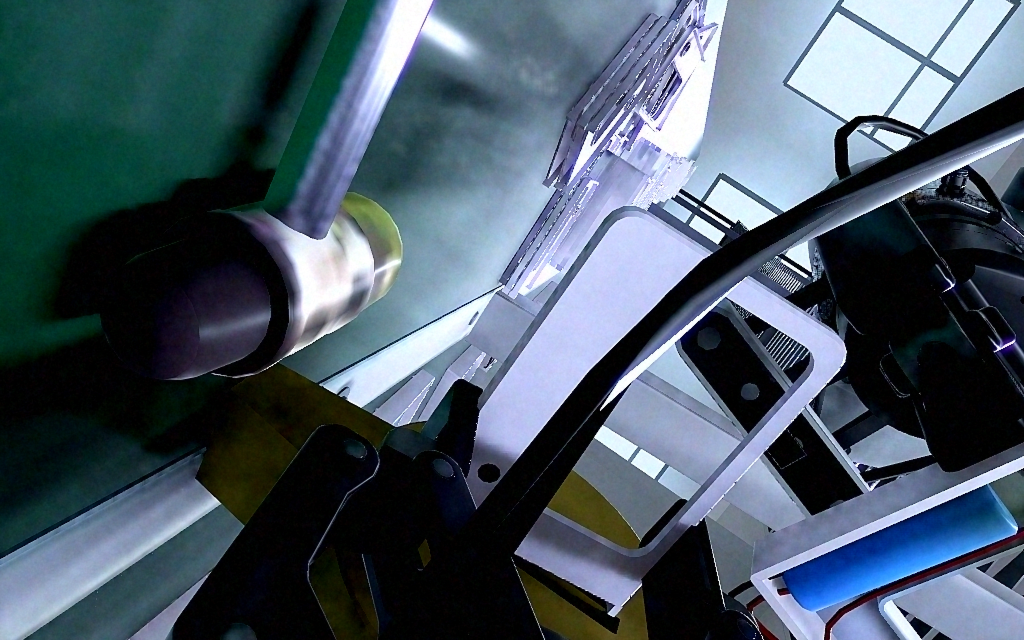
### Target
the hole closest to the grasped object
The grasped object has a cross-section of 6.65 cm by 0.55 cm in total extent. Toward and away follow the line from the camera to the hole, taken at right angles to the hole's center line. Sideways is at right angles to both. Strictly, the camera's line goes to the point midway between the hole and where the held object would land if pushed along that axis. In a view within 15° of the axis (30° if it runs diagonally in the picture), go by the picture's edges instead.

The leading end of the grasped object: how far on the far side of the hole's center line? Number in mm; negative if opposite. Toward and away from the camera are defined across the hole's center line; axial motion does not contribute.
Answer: -4.9

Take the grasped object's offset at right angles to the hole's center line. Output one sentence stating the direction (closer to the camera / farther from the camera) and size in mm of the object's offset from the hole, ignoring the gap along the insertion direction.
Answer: The object is 4.9 mm closer to the camera.

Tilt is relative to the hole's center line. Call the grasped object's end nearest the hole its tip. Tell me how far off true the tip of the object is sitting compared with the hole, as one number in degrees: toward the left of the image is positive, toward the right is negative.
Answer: 2°

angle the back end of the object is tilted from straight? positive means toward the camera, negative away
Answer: -5°

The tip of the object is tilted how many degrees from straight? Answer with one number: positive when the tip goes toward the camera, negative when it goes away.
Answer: +5°

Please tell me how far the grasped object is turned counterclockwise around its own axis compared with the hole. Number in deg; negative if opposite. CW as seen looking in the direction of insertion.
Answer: 16

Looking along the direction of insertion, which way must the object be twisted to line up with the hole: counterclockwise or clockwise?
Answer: clockwise
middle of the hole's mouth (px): (517, 556)
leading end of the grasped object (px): (512, 559)
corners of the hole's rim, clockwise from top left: (423, 481), (620, 619), (616, 635), (413, 493)
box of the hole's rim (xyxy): [413, 481, 620, 635]
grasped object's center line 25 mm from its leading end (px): (563, 496)
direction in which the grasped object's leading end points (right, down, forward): [-0.53, 0.77, 0.37]
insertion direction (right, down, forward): [-0.47, 0.76, 0.45]
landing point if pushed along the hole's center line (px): (508, 564)
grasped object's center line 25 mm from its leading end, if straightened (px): (558, 498)
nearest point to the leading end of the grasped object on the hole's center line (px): (521, 550)
